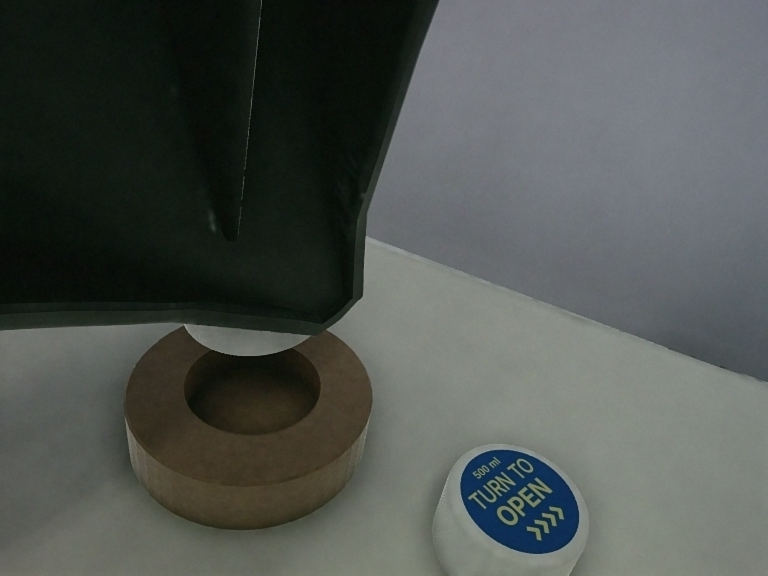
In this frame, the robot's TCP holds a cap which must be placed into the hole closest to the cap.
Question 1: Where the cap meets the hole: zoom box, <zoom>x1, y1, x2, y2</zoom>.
<zoom>90, 170, 420, 500</zoom>
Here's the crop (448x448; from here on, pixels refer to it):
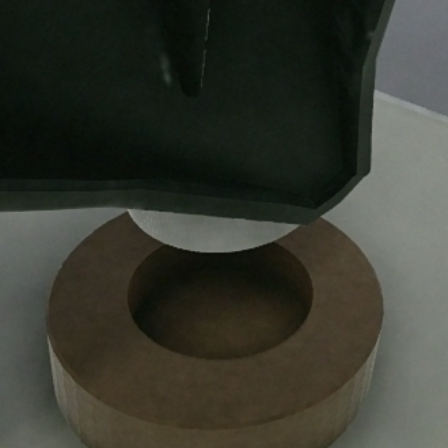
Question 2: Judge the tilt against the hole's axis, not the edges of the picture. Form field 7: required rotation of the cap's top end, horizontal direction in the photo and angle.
Right, 5.5°
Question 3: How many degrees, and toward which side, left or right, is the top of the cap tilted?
5.5 degrees, left
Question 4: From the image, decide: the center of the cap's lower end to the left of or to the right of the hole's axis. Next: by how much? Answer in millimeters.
0.2 mm left
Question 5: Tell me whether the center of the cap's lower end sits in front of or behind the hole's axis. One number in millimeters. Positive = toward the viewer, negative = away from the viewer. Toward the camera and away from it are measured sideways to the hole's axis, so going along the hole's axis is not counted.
0.0
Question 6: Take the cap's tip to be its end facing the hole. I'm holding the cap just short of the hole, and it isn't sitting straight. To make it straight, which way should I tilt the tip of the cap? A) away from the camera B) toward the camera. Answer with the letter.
B
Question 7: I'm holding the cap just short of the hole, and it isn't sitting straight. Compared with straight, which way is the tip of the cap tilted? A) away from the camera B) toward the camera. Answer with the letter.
A
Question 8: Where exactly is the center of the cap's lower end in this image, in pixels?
[225, 183]
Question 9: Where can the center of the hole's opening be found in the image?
[222, 289]
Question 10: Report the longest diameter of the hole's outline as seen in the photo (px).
186
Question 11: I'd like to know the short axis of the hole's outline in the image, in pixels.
128
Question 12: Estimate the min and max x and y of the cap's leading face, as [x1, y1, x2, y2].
[124, 124, 323, 253]
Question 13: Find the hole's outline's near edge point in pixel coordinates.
[219, 359]
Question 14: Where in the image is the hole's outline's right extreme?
[313, 289]
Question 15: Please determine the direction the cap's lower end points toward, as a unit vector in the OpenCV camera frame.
[-0.07, 0.77, 0.63]
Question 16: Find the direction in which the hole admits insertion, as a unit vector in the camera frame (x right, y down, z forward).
[-0.15, 0.82, 0.56]
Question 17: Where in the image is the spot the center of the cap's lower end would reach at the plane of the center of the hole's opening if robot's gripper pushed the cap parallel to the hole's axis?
[221, 289]
